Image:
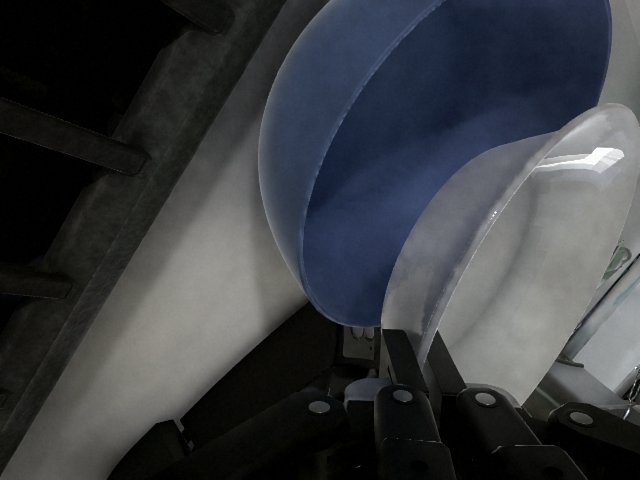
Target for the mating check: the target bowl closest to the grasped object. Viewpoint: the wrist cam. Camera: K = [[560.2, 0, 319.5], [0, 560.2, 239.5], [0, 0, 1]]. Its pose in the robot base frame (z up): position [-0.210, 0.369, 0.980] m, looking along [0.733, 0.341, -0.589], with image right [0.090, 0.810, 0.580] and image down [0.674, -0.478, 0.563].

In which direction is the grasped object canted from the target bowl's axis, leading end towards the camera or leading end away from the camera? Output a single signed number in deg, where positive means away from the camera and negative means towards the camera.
-1
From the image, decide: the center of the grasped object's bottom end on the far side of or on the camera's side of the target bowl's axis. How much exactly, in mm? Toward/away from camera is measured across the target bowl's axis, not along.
camera's side, 15 mm
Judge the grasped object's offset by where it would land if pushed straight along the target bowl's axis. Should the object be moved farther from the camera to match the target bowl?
Yes
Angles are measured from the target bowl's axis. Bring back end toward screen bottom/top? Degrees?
Toward screen bottom, 10°
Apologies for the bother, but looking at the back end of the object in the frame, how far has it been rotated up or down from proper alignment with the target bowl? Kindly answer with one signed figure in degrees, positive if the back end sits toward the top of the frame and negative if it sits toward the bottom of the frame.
+10°
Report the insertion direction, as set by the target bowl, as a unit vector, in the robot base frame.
[0.00, 0.00, -1.00]
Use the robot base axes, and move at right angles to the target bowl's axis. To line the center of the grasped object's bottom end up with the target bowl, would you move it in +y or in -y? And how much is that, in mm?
+y, 33 mm
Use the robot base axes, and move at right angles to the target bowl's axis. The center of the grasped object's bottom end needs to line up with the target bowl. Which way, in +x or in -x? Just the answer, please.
-x
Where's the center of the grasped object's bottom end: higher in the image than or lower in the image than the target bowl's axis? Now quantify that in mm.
lower, 30 mm
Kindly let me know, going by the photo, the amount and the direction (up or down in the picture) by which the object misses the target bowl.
Down, 30 mm
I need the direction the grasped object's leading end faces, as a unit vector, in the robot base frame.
[0.10, -0.15, -0.98]
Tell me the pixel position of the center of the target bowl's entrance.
(466, 171)
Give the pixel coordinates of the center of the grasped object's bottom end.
(457, 260)
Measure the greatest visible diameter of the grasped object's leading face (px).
238 px
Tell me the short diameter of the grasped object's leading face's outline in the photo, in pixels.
101 px
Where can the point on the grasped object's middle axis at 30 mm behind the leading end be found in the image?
(529, 298)
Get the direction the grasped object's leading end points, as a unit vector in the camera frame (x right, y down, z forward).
[-0.68, -0.42, 0.60]
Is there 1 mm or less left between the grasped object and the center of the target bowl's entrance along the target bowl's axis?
no
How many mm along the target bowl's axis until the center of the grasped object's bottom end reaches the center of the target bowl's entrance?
28 mm
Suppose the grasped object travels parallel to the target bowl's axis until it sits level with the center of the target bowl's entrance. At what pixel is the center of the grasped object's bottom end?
(407, 220)
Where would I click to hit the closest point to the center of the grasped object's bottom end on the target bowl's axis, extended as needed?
(520, 207)
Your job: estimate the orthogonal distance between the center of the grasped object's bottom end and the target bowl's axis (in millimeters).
33 mm
